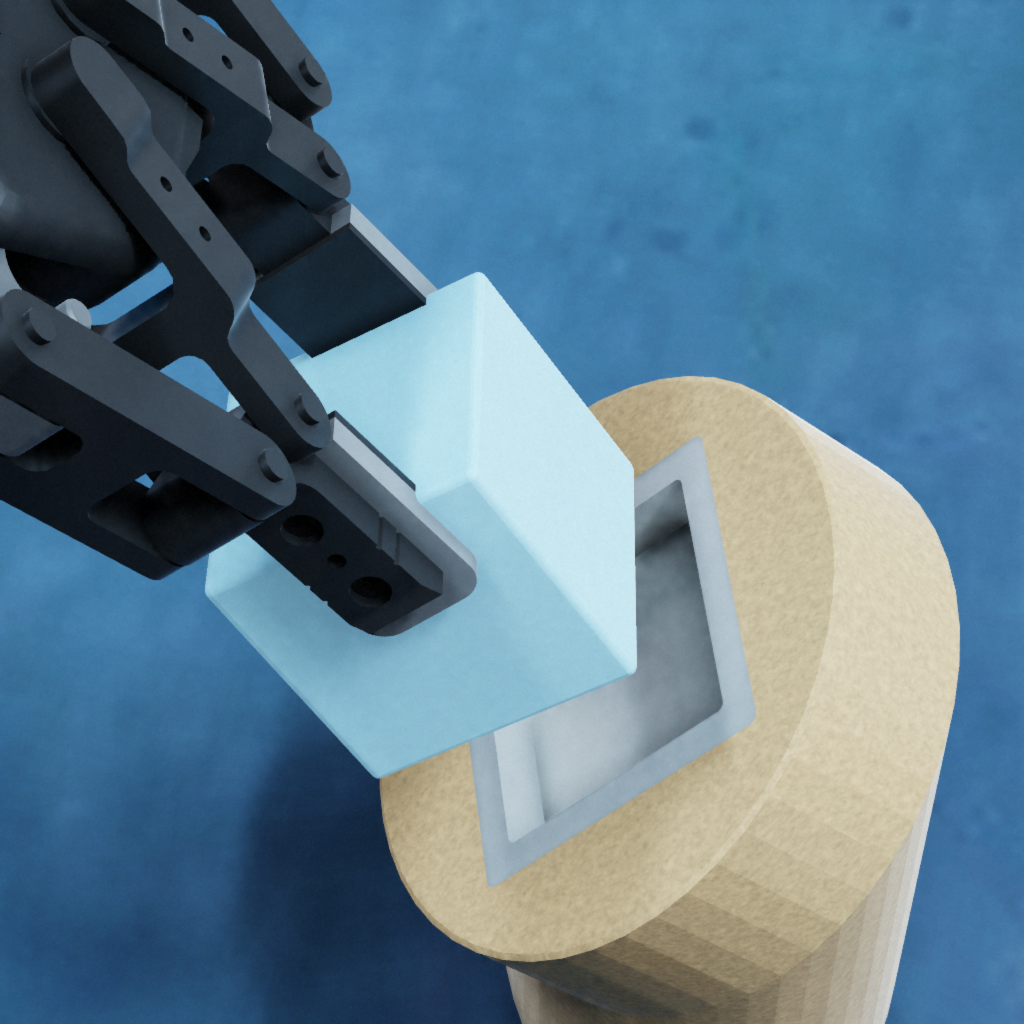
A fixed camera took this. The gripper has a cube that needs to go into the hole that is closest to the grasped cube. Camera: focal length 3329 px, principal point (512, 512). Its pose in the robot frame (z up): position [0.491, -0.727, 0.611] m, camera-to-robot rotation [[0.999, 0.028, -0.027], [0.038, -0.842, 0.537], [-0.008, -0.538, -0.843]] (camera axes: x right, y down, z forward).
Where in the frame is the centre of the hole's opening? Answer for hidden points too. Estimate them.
(595, 659)

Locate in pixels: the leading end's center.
(508, 622)

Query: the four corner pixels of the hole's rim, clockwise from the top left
(478, 616), (680, 476), (724, 707), (509, 845)

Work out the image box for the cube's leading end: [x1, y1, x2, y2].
[375, 465, 639, 784]

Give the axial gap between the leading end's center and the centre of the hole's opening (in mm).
33.2 mm

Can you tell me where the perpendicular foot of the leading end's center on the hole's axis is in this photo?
(463, 589)

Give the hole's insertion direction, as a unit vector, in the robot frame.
[0.69, 0.02, -0.73]

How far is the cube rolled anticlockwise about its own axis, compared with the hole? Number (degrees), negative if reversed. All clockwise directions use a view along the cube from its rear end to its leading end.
-1

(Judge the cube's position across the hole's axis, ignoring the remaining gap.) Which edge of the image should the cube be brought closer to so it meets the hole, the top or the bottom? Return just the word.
top

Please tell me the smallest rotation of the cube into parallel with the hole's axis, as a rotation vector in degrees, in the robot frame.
[10, -11, 9]

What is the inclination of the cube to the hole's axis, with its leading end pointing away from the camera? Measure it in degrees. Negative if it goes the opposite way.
0

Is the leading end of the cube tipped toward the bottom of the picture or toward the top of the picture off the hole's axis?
Down

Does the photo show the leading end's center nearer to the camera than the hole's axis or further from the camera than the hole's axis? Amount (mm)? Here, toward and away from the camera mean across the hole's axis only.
Nearer, 15.3 mm

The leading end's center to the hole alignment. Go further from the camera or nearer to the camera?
Further

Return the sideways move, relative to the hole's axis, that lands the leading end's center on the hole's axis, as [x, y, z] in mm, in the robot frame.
[-8.1, 10.7, -7.4]
